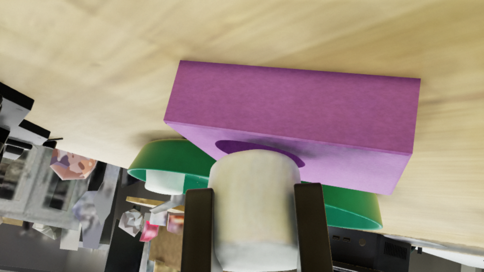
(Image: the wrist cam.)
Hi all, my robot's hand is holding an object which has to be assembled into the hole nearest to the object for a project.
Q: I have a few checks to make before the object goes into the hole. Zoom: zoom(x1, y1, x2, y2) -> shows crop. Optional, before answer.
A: zoom(170, 22, 420, 272)
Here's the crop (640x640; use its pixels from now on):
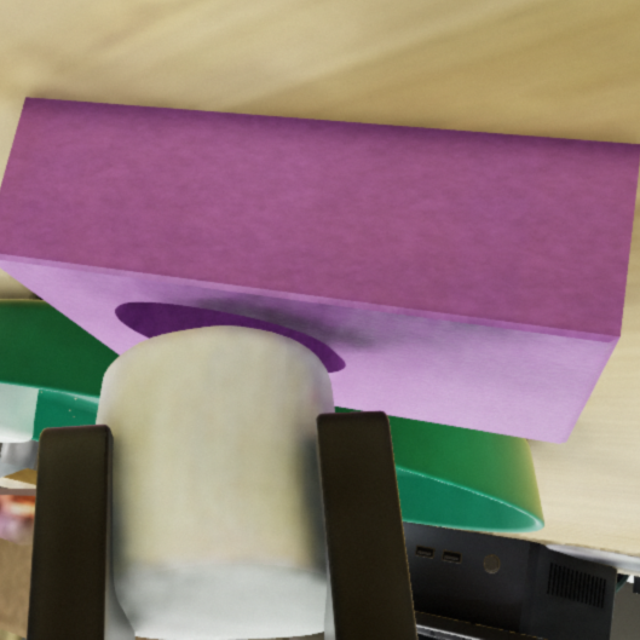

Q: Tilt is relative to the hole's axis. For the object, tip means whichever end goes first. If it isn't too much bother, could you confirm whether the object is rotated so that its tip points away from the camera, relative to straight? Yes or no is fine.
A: Yes

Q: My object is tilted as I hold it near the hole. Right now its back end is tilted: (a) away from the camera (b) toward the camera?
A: b

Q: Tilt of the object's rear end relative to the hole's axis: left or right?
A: Right

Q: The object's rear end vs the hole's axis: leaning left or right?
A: Right

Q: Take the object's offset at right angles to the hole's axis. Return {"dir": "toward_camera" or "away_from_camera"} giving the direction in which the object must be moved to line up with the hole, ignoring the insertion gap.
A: {"dir": "away_from_camera"}

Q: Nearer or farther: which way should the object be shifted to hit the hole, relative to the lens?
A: Farther

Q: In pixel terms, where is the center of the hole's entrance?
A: [227, 340]

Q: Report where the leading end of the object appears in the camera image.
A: [218, 375]

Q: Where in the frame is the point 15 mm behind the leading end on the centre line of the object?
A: [221, 492]

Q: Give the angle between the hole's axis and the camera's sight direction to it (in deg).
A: 78.1

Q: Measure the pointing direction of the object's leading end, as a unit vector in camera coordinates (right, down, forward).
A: [0.00, -0.84, 0.55]

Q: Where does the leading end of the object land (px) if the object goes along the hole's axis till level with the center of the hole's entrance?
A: [229, 325]

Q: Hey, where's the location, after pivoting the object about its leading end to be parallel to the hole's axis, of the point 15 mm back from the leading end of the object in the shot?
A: [193, 498]
